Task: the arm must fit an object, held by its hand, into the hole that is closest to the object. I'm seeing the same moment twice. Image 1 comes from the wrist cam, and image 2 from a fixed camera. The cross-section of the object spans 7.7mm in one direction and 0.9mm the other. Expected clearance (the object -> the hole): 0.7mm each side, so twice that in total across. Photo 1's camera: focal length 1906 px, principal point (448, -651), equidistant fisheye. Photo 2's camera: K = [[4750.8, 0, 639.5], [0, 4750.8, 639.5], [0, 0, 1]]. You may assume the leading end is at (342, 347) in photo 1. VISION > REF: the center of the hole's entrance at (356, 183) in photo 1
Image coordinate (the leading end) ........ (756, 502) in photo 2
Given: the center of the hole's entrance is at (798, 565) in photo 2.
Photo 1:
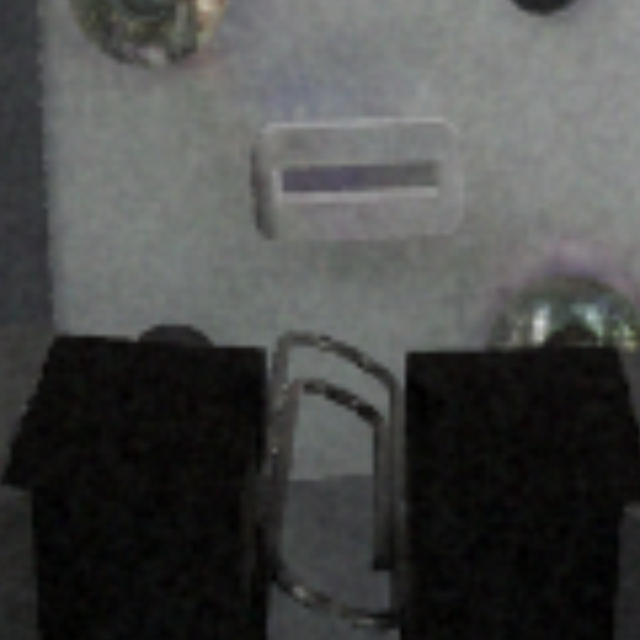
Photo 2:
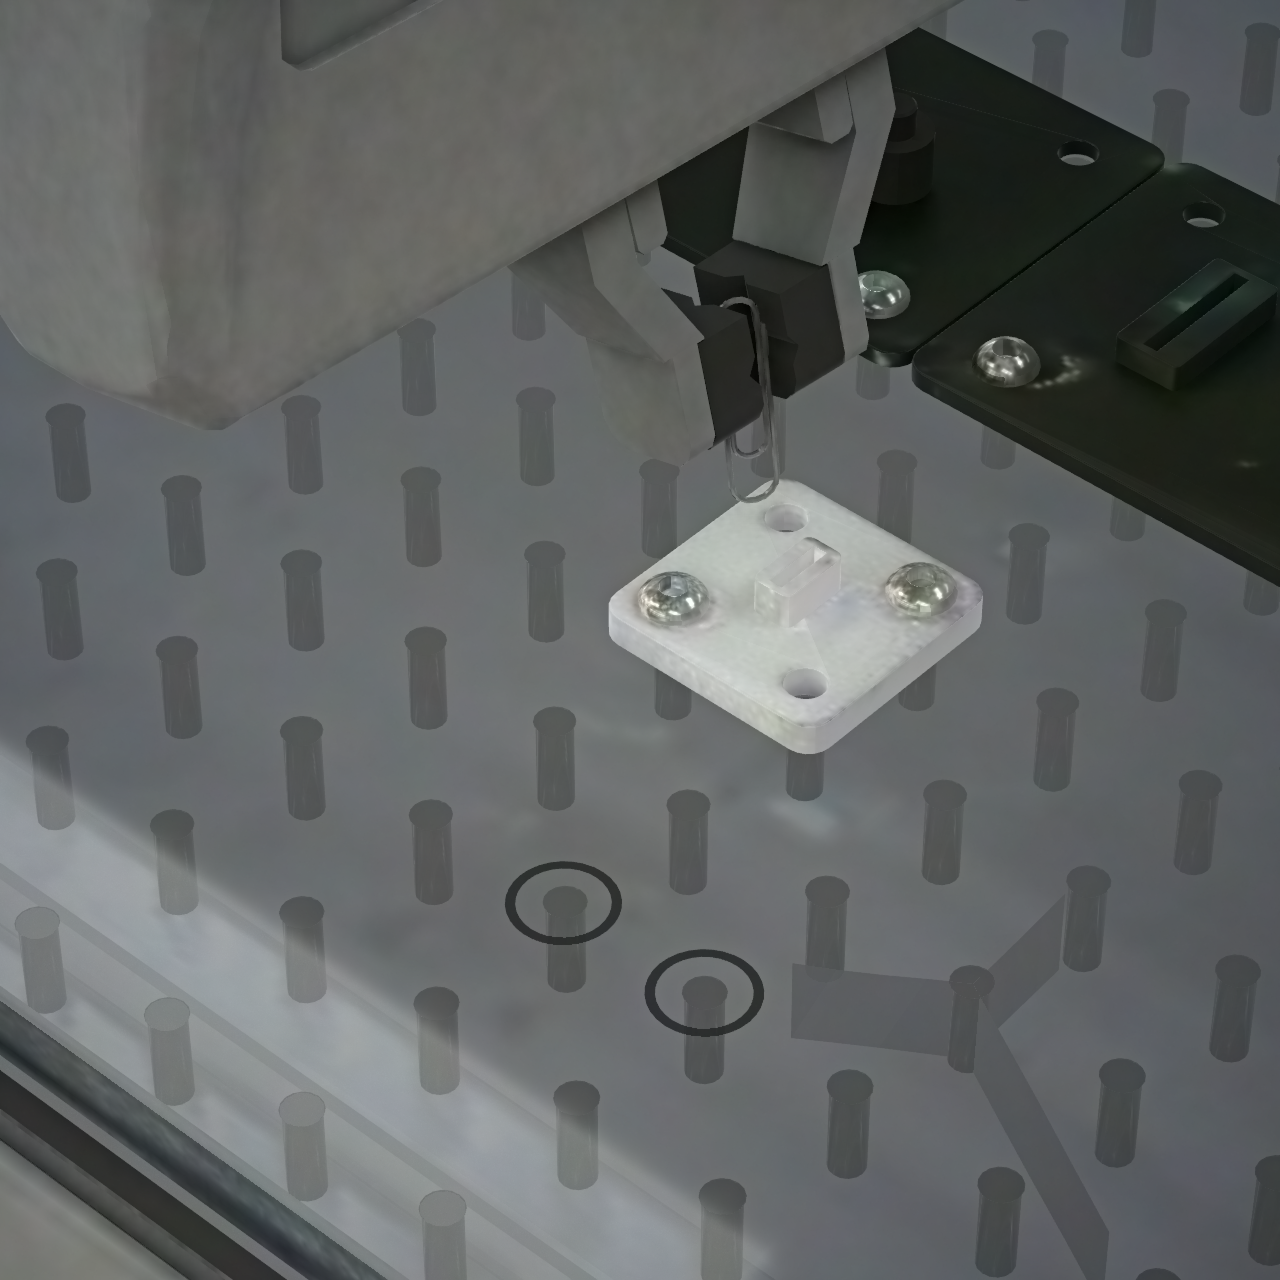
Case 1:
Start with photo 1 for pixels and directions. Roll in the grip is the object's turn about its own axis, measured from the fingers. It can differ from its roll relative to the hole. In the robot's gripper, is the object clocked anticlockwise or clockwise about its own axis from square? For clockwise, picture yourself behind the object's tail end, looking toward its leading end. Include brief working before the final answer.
Across its leading end, its midline runs from (296, 326) to (388, 368)
Square in the fingers, that would run from (291, 346) to (393, 349)
So it's rolled about 25° clockwise
Answer: clockwise
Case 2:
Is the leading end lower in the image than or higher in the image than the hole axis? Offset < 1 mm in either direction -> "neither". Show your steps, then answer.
Leading end at (342, 347), hole at (356, 183)
Gap along the axis ≈ 5.9 mm
Pushed straight in, it lands at (344, 329)
Its miss has a component of 146.1 px toward the bottom of the picture
Scale that way ≈ 16.1 px/mm
Offset = 146.1 / 16.1 = 9.1 mm
Answer: lower
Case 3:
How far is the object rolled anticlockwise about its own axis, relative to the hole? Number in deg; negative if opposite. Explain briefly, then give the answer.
Across its leading end, its midline runs from (296, 326) to (388, 368)
Matched to the hole, that would run from (291, 349) to (393, 345)
So it's rolled about 30° clockwise
Answer: -30
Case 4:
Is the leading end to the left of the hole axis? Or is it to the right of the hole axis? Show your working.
Leading end at (342, 347), hole at (356, 183)
Gap along the axis ≈ 5.9 mm
Pushed straight in, it lands at (344, 329)
Its miss has a component of 12.3 px to the left
Scale that way ≈ 16.9 px/mm
Offset = 12.3 / 16.9 = 0.7 mm
Answer: left
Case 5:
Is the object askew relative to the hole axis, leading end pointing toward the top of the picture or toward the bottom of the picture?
up
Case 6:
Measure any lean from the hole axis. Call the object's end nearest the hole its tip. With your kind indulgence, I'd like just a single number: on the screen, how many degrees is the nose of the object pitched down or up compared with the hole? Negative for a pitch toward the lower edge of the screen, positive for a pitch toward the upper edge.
+7°
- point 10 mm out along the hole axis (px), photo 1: (354, 202)
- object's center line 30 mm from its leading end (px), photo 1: (325, 564)
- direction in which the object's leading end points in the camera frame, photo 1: [-0.03, 0.20, 0.98]
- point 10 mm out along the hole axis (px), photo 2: (799, 512)
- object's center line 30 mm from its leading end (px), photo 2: (739, 325)
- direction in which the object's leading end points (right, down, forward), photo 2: [0.09, 0.79, 0.60]
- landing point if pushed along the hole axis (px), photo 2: (755, 533)
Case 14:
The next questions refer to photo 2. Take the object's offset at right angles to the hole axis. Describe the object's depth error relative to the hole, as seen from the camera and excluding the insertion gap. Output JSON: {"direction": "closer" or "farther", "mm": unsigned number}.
{"direction": "farther", "mm": 6.7}
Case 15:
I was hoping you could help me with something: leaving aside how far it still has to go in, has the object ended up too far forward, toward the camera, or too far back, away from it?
back
